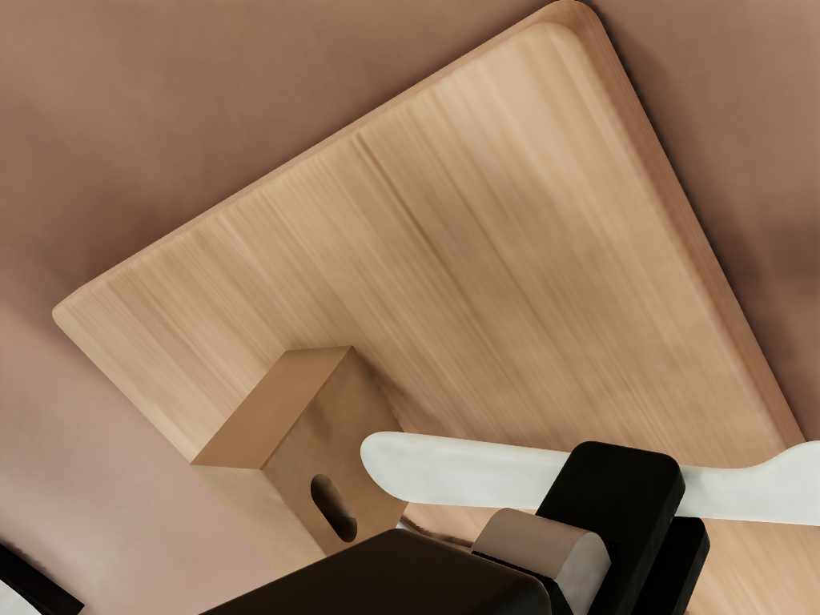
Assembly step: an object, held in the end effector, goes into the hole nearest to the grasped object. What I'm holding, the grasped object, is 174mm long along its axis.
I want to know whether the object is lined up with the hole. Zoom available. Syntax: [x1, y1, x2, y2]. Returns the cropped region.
[240, 265, 590, 615]
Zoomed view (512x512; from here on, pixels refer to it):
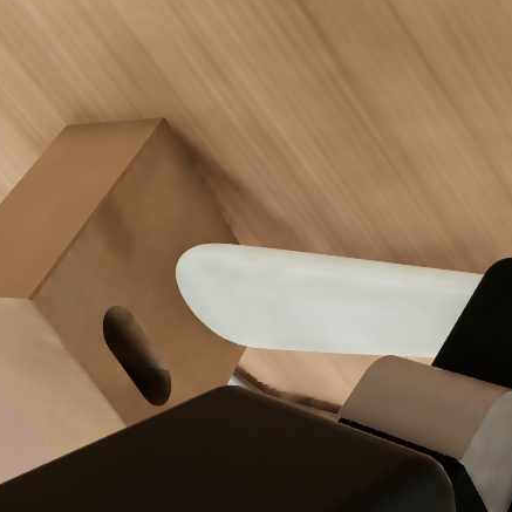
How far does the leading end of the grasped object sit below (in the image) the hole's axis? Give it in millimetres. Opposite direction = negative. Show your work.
Leading end at (187, 292), hole at (138, 356)
Gap along the axis ≈ 10.8 mm
Pushed straight in, it lands at (143, 290)
Its miss has a component of 66.8 px toward the top of the picture
Scale that way ≈ 5.48 px/mm
Offset = 66.8 / 5.48 = 12.2 mm
Final answer: -12.2
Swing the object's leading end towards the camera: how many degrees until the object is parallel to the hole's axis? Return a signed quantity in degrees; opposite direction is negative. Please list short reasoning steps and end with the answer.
Leading end at (187, 292)
50 mm back along its center line: (433, 314)
If it were straight, that would be at (436, 306)
The difference has a component of 3.0 px nearer to the camera
At about 2.86 px/mm, that's 3.0 / 2.86 = 1.0 mm
Its tail end leans asin(1.0 / 50) = 1° that way, so its leading end points further from the camera
Final answer: 1
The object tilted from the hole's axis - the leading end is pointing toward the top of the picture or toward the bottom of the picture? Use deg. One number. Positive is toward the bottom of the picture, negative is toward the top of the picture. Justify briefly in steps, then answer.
Leading end at (187, 292)
50 mm back along its center line: (433, 314)
If it were straight, that would be at (436, 306)
The difference has a component of 8.0 px toward the bottom of the picture
At about 6.67 px/mm, that's 8.0 / 6.67 = 1.2 mm
Its tail end leans asin(1.2 / 50) = 1° that way, so its leading end points toward the top of the picture
Final answer: -1
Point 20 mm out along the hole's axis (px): (222, 365)
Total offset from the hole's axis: 12.2 mm
